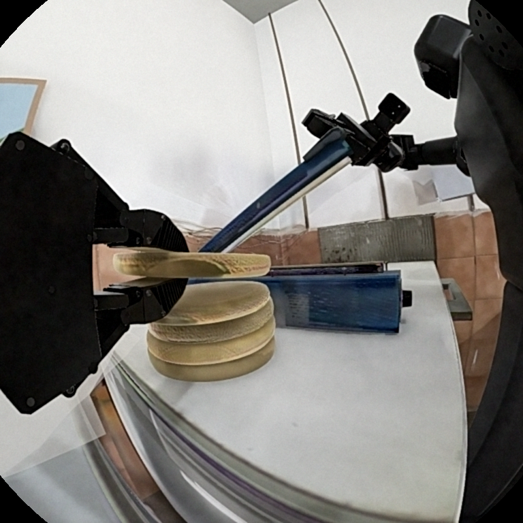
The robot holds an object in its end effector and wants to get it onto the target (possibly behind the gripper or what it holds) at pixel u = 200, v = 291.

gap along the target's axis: 24.6 mm
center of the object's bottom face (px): (189, 271)

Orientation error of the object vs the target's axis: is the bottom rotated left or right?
left

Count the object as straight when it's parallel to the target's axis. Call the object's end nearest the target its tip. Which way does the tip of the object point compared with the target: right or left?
Left

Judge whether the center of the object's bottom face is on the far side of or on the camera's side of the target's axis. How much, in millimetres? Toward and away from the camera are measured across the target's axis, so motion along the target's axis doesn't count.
Can't tell exactly from this view: somewhere between 50.0 mm to the camera's side and 20.0 mm to the camera's side. I'd look again from closer, or from another side.
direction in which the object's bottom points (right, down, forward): [-0.02, 1.00, 0.01]
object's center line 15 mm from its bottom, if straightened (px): (188, 256)
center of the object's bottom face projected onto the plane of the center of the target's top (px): (193, 297)

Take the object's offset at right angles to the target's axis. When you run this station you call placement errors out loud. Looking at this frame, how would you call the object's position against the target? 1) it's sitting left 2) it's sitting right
1

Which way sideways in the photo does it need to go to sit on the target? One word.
right

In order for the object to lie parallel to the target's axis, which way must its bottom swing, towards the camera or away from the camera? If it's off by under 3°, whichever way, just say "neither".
neither
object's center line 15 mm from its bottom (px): (189, 256)
